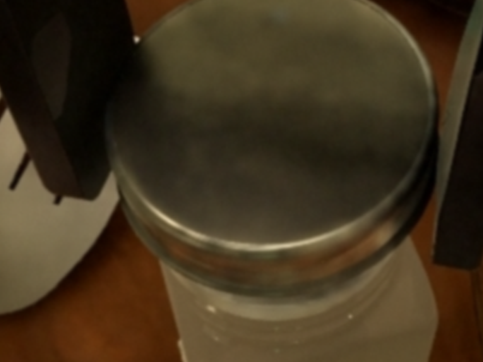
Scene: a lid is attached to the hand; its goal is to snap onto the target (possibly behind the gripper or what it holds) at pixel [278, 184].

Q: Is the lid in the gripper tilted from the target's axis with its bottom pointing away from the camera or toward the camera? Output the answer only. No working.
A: Away
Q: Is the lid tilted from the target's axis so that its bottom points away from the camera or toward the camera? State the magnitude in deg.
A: Away, 2°
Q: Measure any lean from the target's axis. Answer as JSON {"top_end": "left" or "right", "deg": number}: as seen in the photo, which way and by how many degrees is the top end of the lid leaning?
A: {"top_end": "left", "deg": 2}
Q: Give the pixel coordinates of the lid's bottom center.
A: (278, 147)
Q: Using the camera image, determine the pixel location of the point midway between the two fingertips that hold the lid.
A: (273, 181)
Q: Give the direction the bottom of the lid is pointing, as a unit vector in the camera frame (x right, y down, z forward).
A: [0.02, 0.50, 0.86]
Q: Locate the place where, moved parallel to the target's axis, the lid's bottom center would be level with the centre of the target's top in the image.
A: (282, 186)
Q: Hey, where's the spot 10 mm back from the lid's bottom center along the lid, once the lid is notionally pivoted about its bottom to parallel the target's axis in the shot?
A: (273, 104)
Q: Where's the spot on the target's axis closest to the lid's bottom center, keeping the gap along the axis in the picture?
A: (274, 145)
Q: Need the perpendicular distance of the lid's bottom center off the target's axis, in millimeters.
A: 0.7 mm
